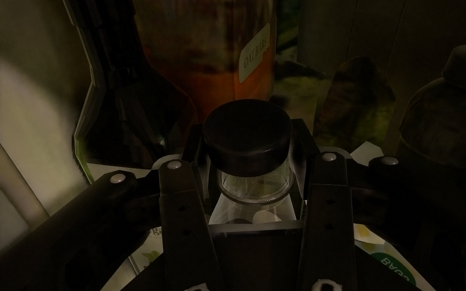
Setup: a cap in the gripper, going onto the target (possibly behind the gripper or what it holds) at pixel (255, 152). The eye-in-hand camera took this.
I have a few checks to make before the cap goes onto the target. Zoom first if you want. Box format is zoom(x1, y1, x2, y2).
zoom(160, 60, 330, 230)
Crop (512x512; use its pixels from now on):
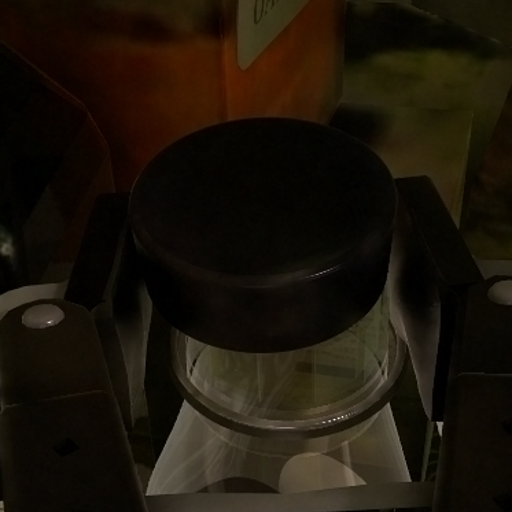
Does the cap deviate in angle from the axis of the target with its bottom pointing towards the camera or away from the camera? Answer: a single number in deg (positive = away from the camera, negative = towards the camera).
3.4
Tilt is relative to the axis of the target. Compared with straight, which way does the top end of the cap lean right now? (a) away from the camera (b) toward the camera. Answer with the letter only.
b
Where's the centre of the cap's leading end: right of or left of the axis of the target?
Left
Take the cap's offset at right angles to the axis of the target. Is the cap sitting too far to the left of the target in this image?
Yes
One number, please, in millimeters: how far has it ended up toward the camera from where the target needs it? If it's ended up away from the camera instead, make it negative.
+0.7 mm
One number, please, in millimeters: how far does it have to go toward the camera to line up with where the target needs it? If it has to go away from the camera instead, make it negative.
-0.7 mm
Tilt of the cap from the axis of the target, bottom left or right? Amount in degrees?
Right, 2.2°
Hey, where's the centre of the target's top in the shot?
(286, 279)
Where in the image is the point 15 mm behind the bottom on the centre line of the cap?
(260, 190)
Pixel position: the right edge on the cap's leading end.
(387, 260)
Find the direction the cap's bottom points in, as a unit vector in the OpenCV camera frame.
[0.09, 0.74, 0.67]
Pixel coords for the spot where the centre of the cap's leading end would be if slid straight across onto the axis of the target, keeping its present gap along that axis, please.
(286, 262)
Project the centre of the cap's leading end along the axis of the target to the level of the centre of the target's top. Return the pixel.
(265, 282)
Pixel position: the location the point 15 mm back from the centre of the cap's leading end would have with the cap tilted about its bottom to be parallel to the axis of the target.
(263, 187)
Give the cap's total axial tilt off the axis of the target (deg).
4.0°
